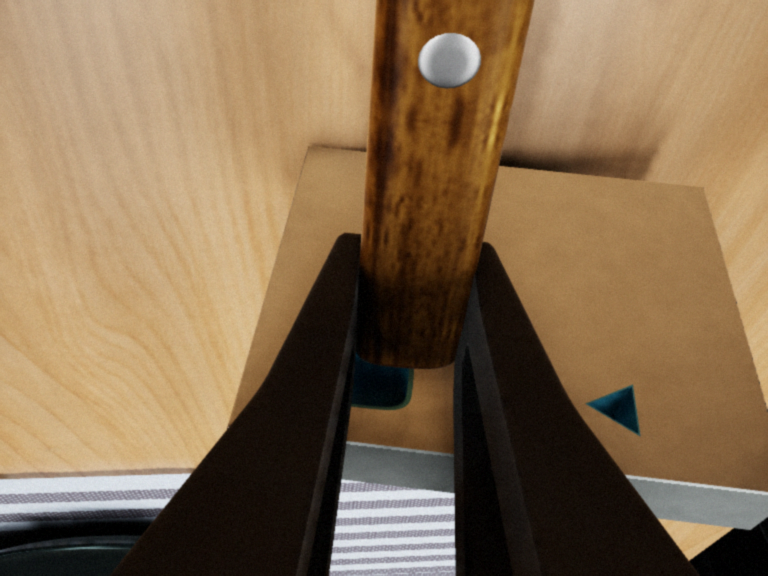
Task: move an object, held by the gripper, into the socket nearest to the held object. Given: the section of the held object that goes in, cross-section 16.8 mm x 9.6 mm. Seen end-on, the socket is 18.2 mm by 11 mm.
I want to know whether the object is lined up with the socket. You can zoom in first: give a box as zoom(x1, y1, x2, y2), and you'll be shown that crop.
zoom(270, 140, 660, 530)
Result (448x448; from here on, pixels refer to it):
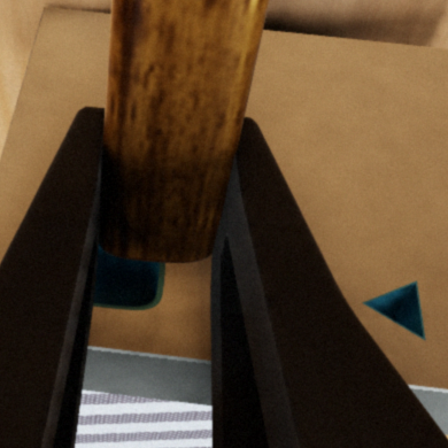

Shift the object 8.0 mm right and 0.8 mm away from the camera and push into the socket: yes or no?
No. That move goes the wrong way. Twist the object 4 degrees clockwise, as seen from its rear end. Shift the object 8.0 mm left and 0.8 mm away from the camera. Then push it straight in.

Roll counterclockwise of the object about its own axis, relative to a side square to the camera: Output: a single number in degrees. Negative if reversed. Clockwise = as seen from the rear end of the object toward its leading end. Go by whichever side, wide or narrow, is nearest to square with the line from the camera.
+5
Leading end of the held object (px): (155, 242)
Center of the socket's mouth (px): (100, 272)
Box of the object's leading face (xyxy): [106, 217, 204, 268]
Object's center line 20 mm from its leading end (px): (167, 152)
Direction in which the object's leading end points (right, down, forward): [-0.05, 0.63, 0.77]
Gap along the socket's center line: 10.6 mm
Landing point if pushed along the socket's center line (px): (151, 280)
